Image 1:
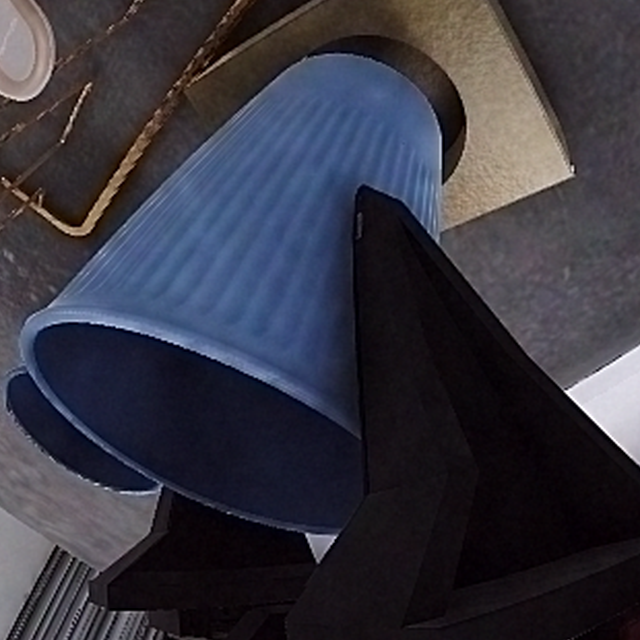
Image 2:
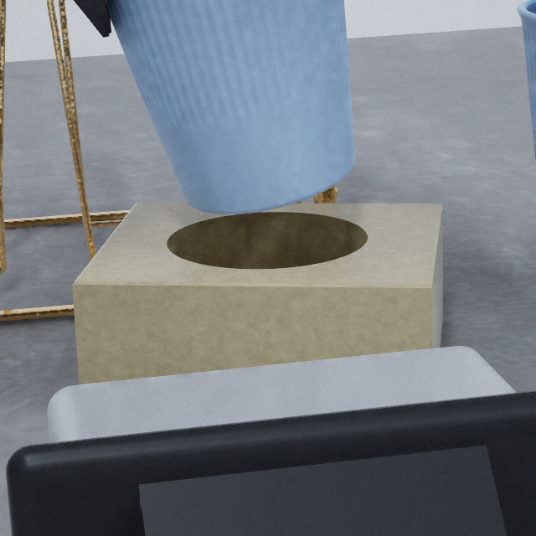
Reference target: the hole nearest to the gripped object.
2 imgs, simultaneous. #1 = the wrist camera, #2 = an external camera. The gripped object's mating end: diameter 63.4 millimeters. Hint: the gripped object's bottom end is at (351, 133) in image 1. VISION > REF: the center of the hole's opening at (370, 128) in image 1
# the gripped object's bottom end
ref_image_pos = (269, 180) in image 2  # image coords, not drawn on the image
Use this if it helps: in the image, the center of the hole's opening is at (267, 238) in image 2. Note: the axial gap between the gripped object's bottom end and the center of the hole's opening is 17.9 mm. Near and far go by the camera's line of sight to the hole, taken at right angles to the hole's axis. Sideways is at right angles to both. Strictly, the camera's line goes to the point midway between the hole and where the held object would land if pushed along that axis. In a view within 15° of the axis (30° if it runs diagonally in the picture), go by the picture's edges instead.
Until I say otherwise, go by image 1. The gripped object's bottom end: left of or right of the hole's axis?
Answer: Left
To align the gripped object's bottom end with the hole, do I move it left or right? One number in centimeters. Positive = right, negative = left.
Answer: 0.49
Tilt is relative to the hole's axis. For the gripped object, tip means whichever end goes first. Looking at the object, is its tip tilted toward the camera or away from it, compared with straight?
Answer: toward
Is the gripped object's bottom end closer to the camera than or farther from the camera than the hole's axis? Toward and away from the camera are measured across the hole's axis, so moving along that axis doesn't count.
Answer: Closer
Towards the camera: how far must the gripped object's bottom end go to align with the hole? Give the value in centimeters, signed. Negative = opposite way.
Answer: -0.43
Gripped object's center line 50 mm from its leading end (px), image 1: (297, 248)
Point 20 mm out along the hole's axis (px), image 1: (359, 154)
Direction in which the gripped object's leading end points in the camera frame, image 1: [0.27, -0.65, 0.71]
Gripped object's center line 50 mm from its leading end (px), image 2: (235, 32)
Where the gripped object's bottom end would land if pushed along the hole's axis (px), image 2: (271, 233)
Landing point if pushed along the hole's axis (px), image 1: (361, 111)
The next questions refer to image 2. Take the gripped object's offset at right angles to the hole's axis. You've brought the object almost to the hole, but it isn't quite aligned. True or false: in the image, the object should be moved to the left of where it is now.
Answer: True
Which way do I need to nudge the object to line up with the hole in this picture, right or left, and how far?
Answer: Left, 1.4 mm
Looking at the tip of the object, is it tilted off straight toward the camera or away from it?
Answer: Away
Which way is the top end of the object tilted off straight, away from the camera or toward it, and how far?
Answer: Toward the camera, 5 degrees
